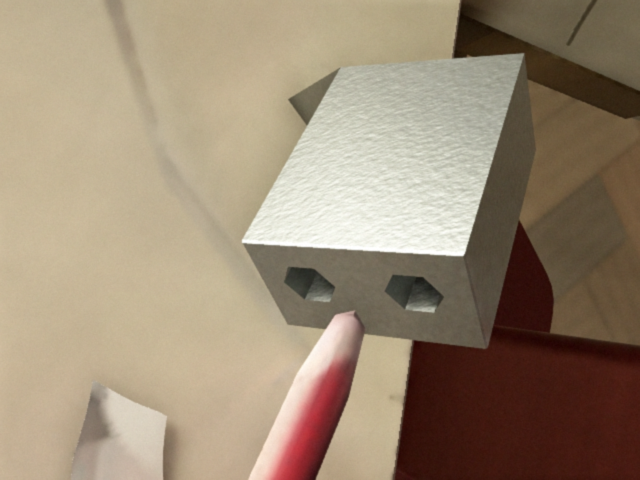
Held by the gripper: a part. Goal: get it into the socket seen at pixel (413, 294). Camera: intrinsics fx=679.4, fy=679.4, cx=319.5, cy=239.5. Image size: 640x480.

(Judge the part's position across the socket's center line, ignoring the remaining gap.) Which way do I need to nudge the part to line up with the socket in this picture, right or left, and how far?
Right, 8.2 mm
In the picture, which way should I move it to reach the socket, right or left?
right
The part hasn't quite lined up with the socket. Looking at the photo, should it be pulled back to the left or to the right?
It should be pulled back to the right.
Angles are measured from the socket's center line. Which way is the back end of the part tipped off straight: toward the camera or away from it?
The back end is tipped away from the camera.
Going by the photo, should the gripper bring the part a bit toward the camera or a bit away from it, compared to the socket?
A bit away from the camera, 4.9 mm.
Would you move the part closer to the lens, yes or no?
No
